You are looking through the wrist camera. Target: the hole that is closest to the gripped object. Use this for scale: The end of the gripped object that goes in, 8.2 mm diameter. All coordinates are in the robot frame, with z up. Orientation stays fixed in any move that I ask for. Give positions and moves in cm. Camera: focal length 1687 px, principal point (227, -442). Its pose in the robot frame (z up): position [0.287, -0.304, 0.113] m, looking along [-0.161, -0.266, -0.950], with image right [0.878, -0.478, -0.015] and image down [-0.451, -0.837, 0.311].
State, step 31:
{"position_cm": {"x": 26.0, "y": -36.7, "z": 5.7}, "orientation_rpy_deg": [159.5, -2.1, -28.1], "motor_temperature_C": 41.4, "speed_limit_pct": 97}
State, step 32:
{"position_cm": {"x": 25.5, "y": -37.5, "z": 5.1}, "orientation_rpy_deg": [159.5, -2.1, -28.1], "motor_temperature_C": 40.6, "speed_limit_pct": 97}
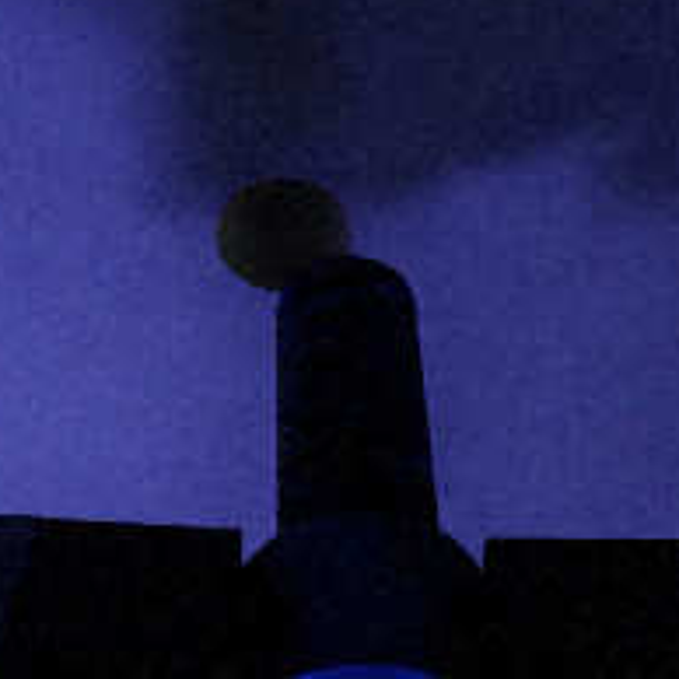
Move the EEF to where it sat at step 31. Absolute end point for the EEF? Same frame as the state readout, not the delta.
{"x": 26.0, "y": -36.7, "z": 5.7}

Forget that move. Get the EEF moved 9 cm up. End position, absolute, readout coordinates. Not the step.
{"x": 25.5, "y": -37.5, "z": 14.1}
